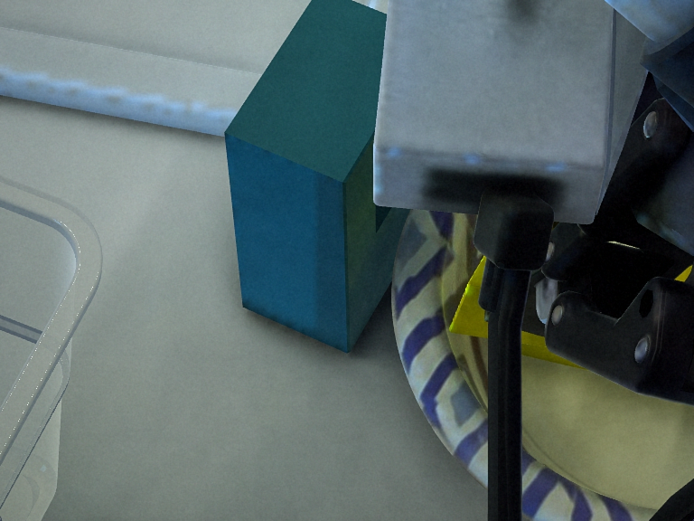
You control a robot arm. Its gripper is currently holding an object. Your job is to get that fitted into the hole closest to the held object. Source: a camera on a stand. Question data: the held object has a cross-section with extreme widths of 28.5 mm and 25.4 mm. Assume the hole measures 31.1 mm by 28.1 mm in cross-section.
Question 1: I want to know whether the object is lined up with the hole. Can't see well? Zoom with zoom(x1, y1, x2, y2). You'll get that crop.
zoom(220, 40, 600, 420)
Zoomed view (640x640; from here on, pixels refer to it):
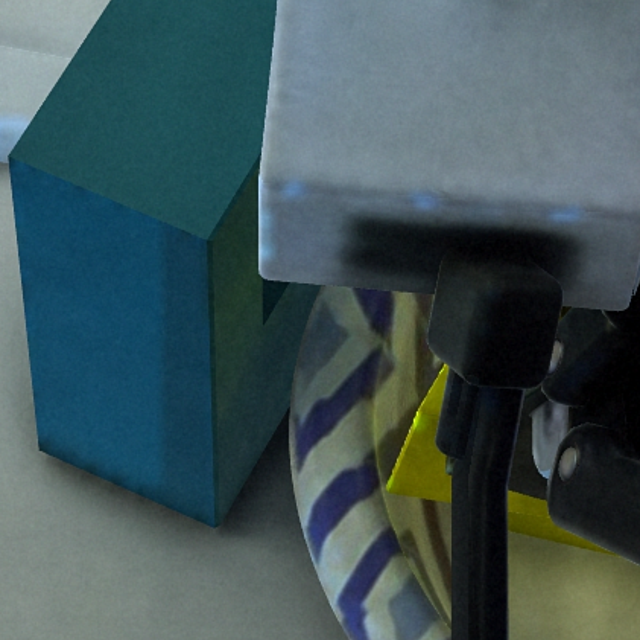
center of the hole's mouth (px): (303, 205)
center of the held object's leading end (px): (438, 386)
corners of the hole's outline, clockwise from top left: (345, 79), (341, 194), (262, 327), (261, 216)
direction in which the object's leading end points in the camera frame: [-0.87, -0.48, 0.11]
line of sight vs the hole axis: 76 degrees
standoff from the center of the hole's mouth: 33.3 mm
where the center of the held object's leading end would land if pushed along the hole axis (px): (239, 301)
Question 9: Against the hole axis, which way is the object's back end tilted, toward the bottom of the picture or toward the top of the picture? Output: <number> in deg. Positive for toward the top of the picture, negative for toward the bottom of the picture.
-6
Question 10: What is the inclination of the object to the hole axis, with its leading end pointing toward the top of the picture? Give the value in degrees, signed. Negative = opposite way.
+6
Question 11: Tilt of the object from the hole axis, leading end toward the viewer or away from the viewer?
toward
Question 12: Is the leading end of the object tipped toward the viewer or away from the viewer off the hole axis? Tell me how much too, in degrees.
toward, 8 degrees
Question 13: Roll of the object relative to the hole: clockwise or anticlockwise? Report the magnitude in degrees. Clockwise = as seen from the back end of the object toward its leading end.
anticlockwise, 1 degree
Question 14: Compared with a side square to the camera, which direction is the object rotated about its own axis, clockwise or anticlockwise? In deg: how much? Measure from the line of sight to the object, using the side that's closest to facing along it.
clockwise, 28 degrees
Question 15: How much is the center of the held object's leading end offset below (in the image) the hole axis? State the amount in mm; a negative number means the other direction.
+17.3
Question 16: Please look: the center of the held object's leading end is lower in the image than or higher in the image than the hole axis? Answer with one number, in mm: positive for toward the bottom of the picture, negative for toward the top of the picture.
+17.3
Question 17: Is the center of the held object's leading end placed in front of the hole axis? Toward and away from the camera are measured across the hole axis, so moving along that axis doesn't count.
yes
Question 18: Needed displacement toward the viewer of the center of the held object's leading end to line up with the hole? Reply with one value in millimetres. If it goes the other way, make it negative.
-13.5
